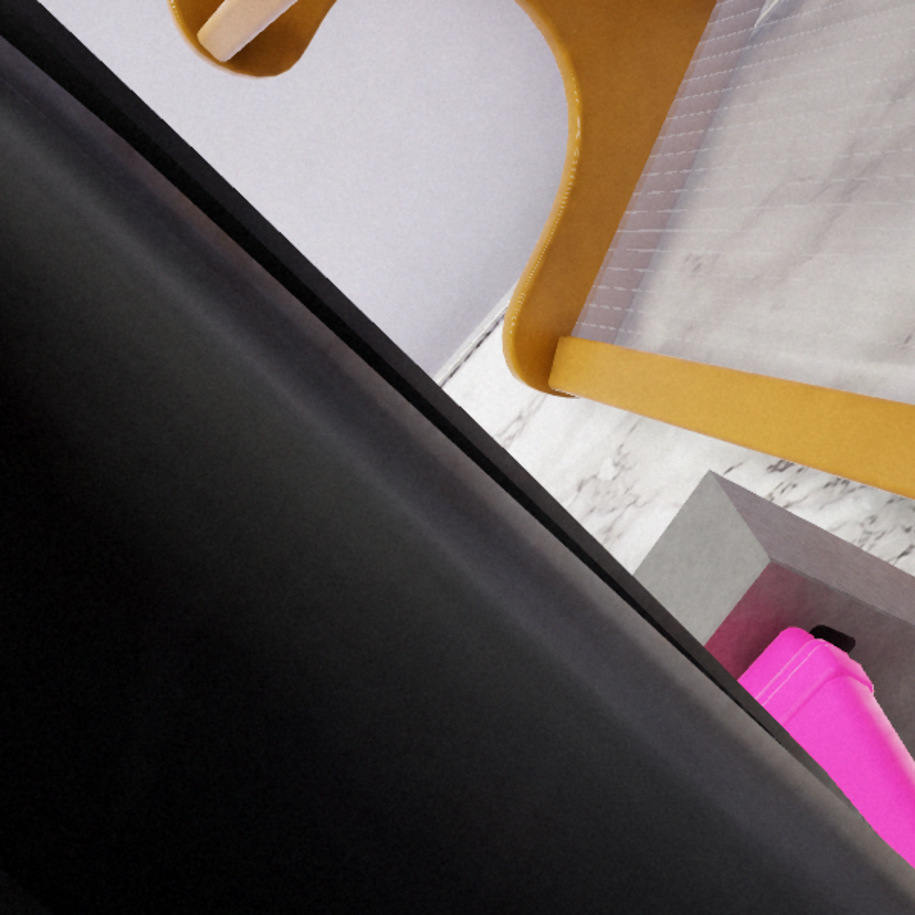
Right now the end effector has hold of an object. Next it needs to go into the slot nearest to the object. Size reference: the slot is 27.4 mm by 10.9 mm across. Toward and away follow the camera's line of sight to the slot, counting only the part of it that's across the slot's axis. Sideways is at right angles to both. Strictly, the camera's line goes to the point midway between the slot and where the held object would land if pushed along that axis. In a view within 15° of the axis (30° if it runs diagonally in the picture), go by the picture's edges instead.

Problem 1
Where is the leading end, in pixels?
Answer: (765, 665)
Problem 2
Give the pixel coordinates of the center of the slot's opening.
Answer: (791, 688)
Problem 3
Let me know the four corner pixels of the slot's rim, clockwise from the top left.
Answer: (817, 622), (859, 640), (766, 749), (723, 735)
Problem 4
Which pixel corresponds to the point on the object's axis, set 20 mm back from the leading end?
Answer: (804, 741)
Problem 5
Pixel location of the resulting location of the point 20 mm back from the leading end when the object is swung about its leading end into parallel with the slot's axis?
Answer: (815, 746)
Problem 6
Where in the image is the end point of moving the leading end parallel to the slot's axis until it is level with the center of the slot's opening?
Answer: (763, 661)
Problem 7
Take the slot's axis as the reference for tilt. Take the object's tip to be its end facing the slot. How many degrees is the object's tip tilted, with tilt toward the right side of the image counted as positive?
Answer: 3°
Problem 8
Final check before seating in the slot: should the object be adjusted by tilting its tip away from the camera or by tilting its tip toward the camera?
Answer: It should be adjusted by tilting its tip 7° toward the camera.
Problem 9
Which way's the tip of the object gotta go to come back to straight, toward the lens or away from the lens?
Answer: Toward
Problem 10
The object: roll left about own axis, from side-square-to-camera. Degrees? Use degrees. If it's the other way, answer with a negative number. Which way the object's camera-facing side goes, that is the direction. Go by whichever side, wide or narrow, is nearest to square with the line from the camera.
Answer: 27
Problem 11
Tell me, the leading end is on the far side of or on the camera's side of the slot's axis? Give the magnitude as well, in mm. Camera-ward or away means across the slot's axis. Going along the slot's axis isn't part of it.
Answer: camera's side, 9.9 mm
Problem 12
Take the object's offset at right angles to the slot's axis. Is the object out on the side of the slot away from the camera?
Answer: No
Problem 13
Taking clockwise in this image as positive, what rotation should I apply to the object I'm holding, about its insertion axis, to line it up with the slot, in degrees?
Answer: -4°
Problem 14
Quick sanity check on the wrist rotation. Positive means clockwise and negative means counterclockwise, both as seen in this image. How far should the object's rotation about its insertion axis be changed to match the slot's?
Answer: -4°
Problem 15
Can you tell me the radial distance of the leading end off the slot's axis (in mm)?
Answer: 10.0 mm
